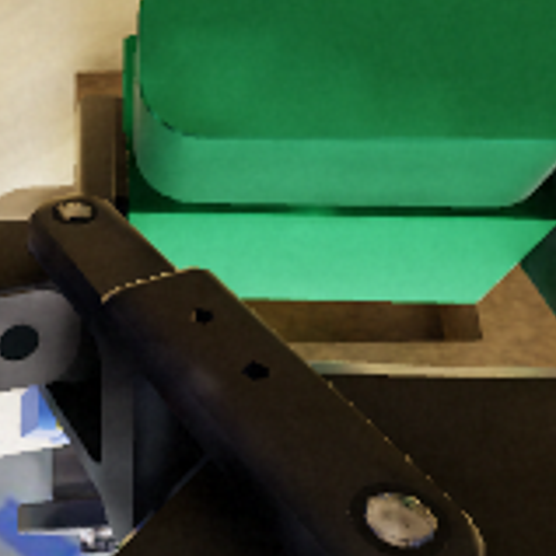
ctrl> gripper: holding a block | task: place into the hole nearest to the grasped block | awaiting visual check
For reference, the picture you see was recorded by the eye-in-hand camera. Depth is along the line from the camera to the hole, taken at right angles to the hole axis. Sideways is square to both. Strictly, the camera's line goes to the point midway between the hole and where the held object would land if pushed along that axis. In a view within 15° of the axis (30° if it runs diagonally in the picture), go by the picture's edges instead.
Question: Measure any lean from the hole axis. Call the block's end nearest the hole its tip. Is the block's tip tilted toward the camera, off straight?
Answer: Yes.

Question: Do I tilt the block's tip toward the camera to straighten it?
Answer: No.

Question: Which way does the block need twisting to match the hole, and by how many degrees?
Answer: Counterclockwise, 2°

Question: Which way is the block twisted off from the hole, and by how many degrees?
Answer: Clockwise, 2°

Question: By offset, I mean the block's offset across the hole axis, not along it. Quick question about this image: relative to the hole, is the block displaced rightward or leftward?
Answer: It's displaced leftward.

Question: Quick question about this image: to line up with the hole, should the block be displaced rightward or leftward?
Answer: It should be displaced rightward.
